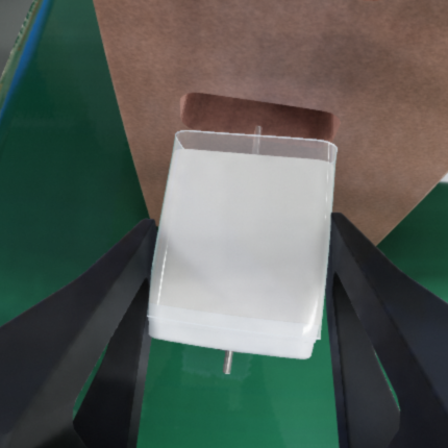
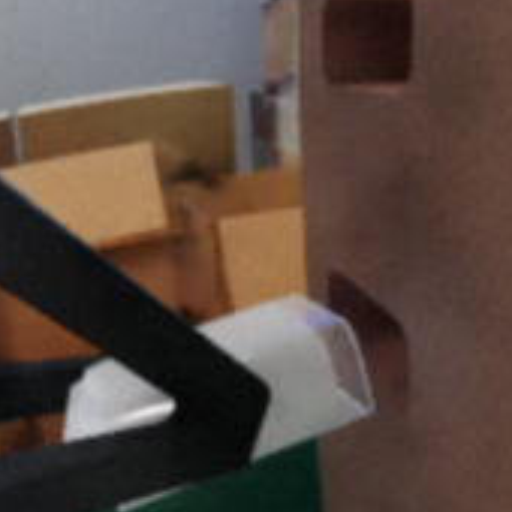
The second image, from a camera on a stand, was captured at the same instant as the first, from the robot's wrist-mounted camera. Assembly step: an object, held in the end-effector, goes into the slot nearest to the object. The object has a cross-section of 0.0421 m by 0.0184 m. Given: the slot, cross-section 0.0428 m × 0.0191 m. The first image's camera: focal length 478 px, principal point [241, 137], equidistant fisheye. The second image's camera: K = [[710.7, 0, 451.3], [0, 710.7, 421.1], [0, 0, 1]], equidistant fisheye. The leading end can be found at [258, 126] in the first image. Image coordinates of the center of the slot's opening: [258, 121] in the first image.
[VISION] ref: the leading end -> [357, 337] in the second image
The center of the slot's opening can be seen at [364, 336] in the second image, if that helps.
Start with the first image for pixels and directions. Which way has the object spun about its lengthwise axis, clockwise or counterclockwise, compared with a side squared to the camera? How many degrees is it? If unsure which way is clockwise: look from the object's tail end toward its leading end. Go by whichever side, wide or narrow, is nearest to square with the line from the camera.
counterclockwise, 8.2°

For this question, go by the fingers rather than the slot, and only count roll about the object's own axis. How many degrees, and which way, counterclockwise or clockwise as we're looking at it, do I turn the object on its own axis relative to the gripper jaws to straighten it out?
6.7 degrees clockwise

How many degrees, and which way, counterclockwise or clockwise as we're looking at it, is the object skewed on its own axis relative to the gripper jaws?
6.7 degrees counterclockwise

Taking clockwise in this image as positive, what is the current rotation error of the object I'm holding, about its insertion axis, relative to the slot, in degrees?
-10.0°

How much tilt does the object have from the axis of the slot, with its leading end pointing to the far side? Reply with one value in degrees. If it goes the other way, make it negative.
-8.9

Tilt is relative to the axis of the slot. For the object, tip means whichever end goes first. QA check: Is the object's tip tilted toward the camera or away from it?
The tip is tilted 8.9° toward the camera.

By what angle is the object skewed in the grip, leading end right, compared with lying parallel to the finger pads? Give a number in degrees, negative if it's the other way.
6.3
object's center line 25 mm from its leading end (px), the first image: [247, 218]
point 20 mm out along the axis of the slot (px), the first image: [250, 189]
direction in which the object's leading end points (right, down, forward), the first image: [0.13, -0.92, 0.37]
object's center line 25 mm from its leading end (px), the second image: [237, 380]
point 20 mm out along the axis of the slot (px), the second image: [266, 355]
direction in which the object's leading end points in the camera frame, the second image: [0.87, -0.35, 0.34]
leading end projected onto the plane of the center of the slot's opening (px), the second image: [364, 336]
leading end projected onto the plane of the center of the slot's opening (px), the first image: [259, 121]
